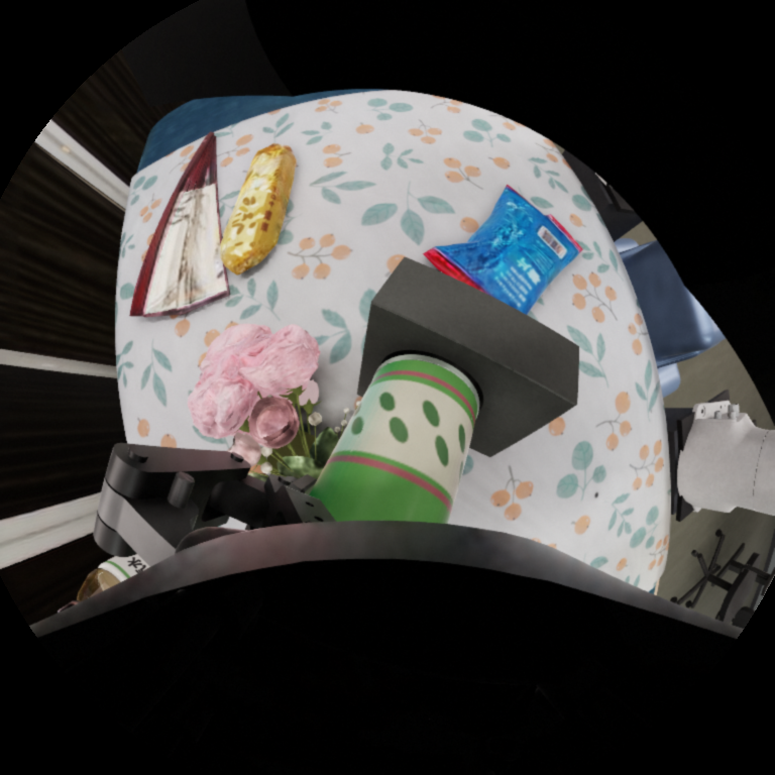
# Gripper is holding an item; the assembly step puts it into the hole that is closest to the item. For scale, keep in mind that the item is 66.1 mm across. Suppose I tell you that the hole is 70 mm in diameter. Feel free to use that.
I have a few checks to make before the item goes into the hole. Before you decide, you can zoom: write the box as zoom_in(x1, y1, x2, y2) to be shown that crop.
zoom_in(280, 250, 590, 560)
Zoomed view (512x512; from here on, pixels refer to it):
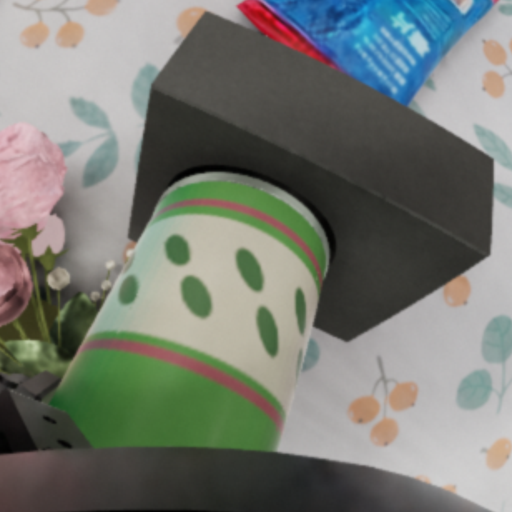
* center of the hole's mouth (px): x=247, y=229
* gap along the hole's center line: 10.3 mm
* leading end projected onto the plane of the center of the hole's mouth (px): x=249, y=221
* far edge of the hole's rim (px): x=231, y=266

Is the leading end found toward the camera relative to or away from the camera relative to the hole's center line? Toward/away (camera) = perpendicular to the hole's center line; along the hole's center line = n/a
toward

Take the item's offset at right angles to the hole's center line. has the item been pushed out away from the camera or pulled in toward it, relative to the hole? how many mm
pulled in toward the camera, 5.6 mm
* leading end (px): x=239, y=242

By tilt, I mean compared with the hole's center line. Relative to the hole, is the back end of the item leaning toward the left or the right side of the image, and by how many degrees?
Toward the right side, 2 degrees
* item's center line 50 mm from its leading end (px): x=193, y=360

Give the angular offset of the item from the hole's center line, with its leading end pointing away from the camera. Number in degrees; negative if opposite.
9

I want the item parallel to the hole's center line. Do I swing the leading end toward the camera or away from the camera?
toward
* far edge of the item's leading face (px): x=220, y=289
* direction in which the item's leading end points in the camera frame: [0.36, -0.70, 0.61]
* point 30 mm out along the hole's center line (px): x=219, y=295
